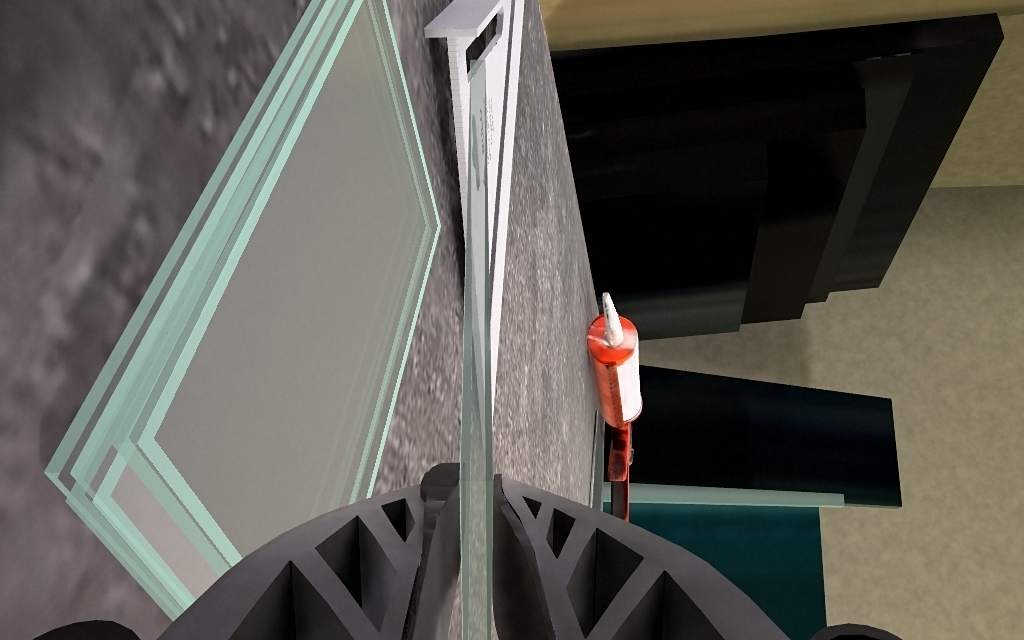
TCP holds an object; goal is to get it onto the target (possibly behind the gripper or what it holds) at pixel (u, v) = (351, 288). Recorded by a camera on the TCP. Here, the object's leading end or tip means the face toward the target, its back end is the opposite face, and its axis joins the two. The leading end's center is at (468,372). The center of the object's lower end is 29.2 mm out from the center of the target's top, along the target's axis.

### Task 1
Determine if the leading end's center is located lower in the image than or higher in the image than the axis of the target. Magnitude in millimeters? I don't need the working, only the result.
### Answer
19.1 mm lower
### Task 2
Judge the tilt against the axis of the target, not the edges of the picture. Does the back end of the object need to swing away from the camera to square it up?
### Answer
No
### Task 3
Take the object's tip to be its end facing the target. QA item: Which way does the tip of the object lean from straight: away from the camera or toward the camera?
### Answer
The tip leans 12° toward the camera.
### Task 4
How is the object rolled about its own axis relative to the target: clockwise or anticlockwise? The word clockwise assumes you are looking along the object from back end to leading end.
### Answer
clockwise
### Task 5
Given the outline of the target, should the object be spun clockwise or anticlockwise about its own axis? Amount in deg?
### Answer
13 degrees anticlockwise
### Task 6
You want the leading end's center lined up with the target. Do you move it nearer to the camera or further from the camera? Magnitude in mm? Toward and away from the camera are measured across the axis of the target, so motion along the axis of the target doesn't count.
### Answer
4.9 mm further
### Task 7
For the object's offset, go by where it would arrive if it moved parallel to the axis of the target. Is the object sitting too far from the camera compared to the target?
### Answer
No
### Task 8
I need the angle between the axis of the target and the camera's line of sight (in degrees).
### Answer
69
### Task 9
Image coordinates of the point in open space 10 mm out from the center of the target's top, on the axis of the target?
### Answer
(392,288)
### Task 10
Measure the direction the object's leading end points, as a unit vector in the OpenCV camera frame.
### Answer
[-1.00, 0.00, -0.04]
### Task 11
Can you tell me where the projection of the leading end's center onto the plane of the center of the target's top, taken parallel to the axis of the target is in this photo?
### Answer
(343,372)
